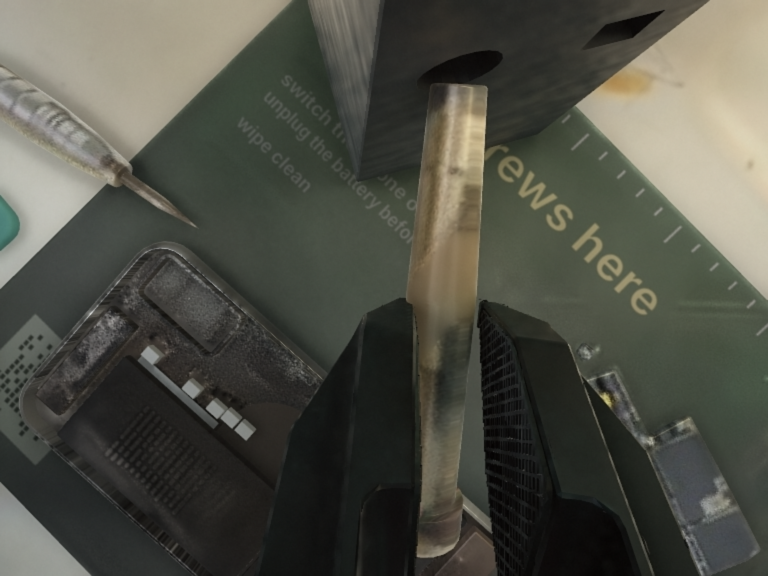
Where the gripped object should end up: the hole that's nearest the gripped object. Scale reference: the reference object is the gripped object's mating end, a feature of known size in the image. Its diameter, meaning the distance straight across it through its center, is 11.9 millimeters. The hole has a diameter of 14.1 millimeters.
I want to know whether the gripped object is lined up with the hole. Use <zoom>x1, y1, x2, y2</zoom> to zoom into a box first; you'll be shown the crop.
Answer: <zoom>300, 0, 690, 390</zoom>
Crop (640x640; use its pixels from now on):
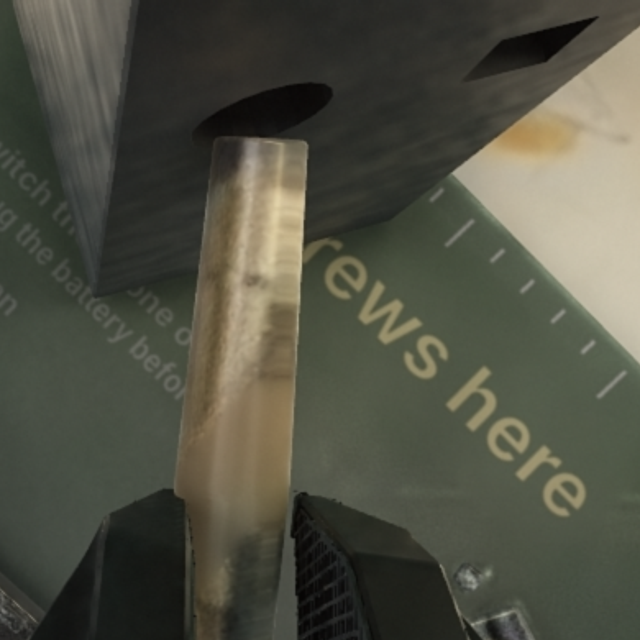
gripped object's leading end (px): [260, 138]
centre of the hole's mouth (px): [261, 117]
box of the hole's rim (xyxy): [190, 82, 332, 148]
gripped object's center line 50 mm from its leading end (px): [221, 603]
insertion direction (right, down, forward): [-0.26, -0.96, -0.02]
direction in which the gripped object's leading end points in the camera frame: [0.05, -0.95, -0.32]
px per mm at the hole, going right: 10.6
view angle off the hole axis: 73°
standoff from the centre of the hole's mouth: 2.0 mm
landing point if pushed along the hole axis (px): [255, 118]
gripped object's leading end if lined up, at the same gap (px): [266, 137]
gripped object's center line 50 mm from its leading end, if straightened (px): [393, 634]
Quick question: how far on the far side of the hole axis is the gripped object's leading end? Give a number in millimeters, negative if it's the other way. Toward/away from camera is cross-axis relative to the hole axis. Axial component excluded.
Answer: -0.2
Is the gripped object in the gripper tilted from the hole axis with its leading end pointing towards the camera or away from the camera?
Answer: towards
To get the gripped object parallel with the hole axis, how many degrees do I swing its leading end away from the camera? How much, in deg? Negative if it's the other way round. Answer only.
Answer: 14
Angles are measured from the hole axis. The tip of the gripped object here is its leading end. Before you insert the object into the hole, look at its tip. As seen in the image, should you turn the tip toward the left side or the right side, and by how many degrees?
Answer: The left side, 21 degrees
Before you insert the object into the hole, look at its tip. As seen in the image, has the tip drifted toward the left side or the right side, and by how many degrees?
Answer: The right side, 21 degrees
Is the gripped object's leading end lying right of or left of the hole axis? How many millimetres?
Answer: left, 0.5 mm
